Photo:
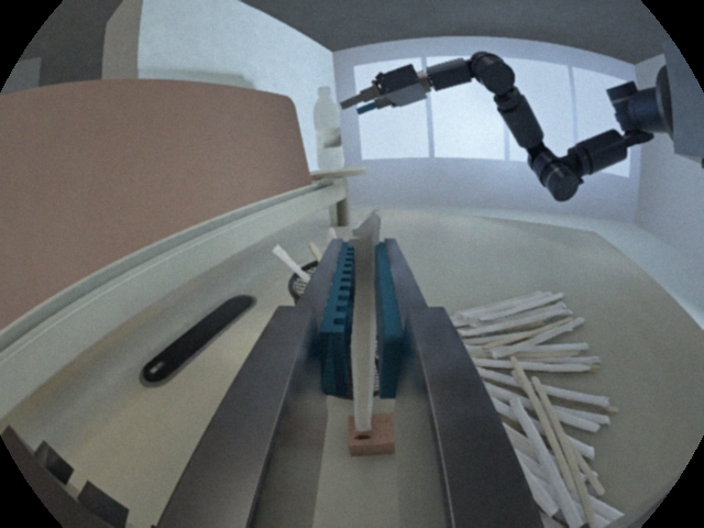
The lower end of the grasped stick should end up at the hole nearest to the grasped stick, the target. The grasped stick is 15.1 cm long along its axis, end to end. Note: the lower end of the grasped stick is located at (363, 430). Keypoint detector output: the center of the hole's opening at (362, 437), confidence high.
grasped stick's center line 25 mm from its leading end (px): (363, 415)
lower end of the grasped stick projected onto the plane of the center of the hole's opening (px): (363, 431)
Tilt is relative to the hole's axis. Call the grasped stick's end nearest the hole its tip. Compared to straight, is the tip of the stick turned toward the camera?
No
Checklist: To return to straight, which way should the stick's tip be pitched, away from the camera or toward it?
The tip should be pitched 10° toward the camera.
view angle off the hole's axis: 30°
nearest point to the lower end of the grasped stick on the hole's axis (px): (362, 435)
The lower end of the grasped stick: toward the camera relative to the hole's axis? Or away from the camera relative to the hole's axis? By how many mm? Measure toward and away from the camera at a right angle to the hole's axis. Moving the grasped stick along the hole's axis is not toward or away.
4.5 mm away
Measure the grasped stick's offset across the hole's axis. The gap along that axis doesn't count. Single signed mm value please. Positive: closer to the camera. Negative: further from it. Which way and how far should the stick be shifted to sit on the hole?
4.5
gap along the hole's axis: 2.4 mm
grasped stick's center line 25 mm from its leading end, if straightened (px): (360, 409)
